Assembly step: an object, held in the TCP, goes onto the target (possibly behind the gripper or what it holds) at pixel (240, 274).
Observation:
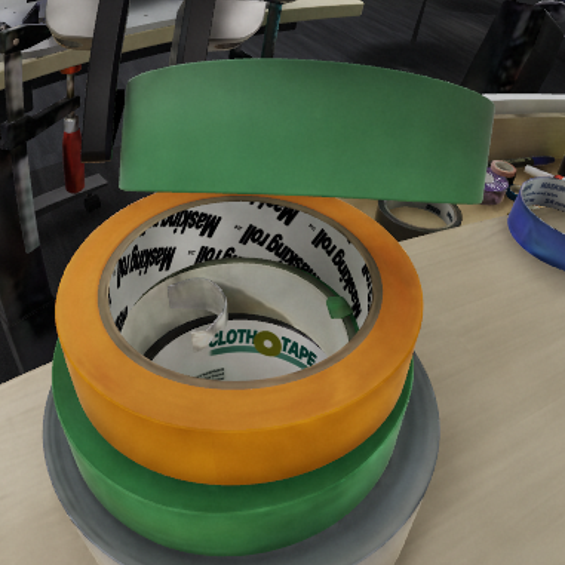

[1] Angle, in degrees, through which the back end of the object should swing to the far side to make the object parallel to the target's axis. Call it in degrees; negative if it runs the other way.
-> -29.3
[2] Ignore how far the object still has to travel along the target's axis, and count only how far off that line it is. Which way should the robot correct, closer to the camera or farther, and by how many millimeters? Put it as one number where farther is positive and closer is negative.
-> -1.4 mm
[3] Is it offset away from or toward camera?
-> Away
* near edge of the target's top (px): (228, 433)
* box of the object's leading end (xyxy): [119, 182, 481, 204]
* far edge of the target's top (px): (253, 177)
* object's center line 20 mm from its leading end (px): (309, 110)
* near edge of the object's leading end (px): (308, 196)
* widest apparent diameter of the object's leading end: 362 px
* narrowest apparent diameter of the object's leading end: 17 px
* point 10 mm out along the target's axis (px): (241, 245)
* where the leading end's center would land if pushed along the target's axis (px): (290, 273)
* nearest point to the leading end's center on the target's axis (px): (244, 187)
